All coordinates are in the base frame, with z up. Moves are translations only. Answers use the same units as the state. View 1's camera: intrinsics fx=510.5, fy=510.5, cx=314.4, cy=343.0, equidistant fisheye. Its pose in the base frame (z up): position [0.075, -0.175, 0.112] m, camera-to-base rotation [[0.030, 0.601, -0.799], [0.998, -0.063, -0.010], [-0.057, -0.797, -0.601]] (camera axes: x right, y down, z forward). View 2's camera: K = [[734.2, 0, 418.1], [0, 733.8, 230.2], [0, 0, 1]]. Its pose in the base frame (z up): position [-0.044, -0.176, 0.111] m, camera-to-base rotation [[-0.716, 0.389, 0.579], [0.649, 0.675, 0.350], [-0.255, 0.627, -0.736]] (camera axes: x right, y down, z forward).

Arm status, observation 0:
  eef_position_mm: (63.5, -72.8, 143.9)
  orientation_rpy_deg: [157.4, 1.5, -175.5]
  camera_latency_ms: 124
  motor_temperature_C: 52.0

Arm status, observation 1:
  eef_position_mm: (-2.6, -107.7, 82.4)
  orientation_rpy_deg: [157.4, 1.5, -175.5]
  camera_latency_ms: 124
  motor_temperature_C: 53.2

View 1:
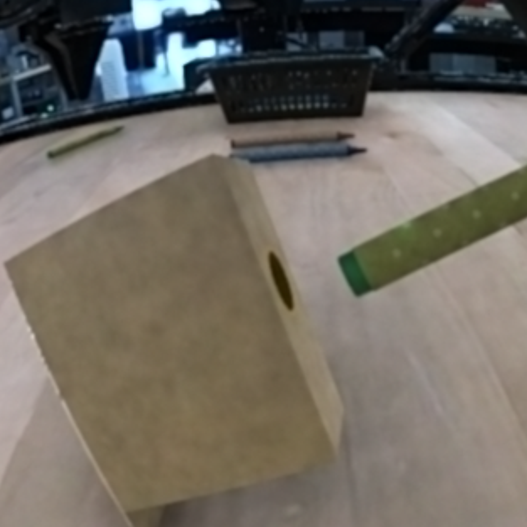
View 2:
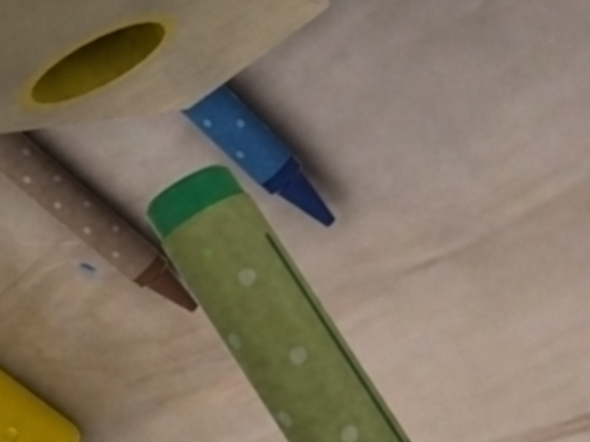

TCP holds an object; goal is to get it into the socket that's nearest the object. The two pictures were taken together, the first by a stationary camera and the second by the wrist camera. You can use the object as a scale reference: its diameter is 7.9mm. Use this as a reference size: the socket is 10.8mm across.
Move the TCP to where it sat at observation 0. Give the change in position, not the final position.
(66.1, 34.9, 61.5)
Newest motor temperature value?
53.2 C
